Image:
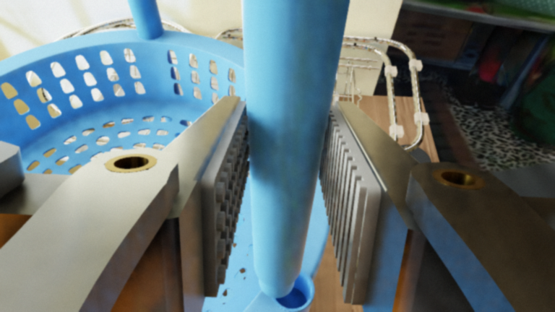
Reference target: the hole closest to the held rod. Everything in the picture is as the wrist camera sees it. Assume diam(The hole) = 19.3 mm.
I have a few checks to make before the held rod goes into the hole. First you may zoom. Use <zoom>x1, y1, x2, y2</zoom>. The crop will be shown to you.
<zoom>220, 172, 360, 312</zoom>
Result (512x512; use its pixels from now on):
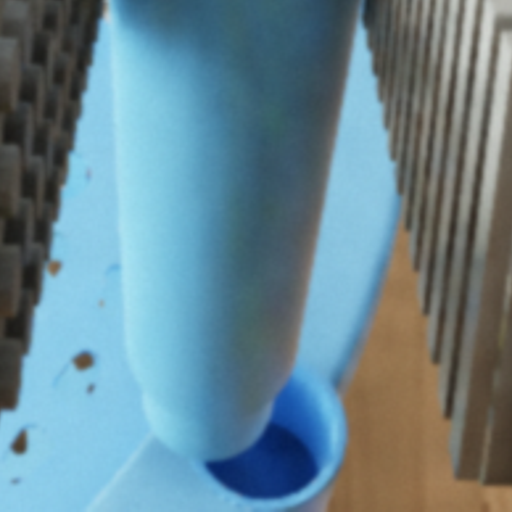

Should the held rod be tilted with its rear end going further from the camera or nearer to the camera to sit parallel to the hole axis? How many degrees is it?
3 degrees nearer

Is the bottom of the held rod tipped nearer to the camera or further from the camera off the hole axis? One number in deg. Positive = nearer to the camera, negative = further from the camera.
3

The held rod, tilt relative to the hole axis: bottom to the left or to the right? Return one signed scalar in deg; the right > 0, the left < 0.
-1

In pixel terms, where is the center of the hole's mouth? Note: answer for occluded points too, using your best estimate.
(264, 426)

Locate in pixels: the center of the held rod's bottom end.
(208, 398)

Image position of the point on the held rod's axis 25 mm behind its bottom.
(213, 315)

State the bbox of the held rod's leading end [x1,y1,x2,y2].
[143, 337, 272, 463]

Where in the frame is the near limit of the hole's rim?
(259, 499)

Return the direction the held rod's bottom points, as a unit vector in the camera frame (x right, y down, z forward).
[-0.03, 0.65, 0.76]

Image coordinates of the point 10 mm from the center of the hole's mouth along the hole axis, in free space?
(268, 401)

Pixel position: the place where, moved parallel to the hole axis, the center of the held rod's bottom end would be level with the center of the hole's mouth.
(207, 421)

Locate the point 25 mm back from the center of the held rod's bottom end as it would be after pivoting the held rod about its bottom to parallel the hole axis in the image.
(210, 325)

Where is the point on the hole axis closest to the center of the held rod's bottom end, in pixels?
(268, 402)
